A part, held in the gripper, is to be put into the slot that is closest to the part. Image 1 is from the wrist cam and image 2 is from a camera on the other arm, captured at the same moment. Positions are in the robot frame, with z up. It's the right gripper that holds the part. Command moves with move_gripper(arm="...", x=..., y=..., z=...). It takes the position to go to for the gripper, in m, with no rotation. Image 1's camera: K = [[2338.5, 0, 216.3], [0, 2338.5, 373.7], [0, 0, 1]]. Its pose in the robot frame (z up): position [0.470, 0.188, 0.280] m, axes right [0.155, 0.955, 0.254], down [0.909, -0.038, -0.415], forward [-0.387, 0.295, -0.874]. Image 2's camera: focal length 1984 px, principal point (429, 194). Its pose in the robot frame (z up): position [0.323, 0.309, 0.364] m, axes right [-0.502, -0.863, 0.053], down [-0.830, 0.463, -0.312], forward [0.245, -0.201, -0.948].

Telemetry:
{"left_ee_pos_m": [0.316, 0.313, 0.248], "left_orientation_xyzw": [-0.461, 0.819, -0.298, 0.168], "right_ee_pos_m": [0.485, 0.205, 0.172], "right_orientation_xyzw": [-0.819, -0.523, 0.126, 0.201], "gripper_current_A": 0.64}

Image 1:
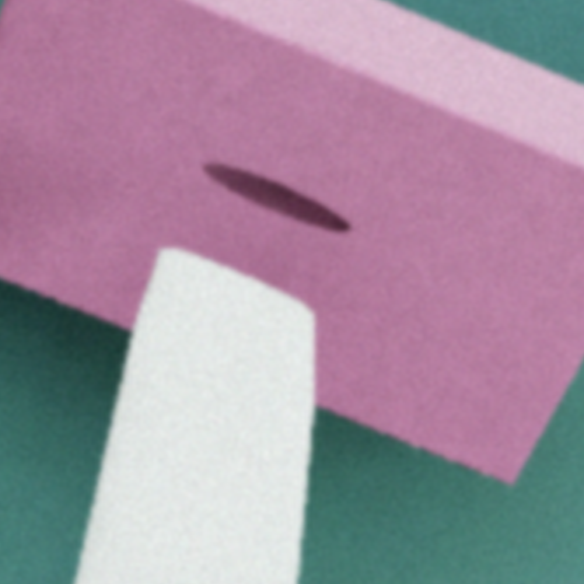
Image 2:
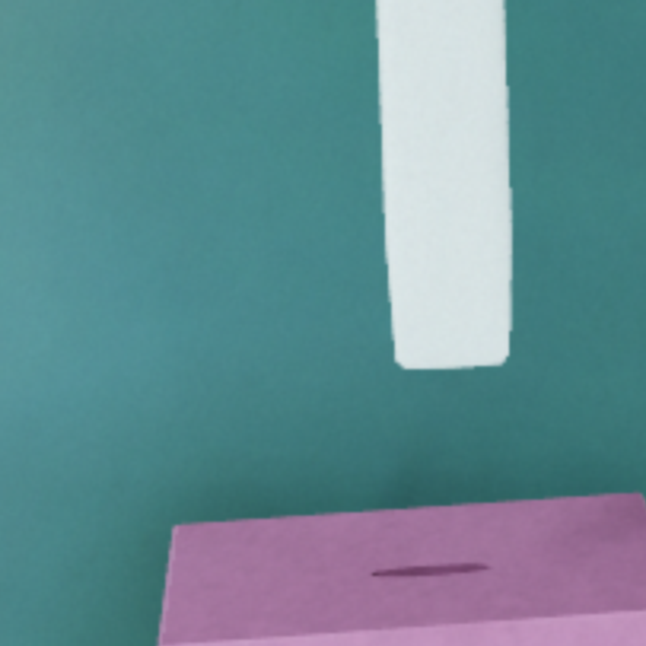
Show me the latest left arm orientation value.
[-0.461, 0.819, -0.298, 0.168]
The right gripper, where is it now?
[0.485, 0.205, 0.172]
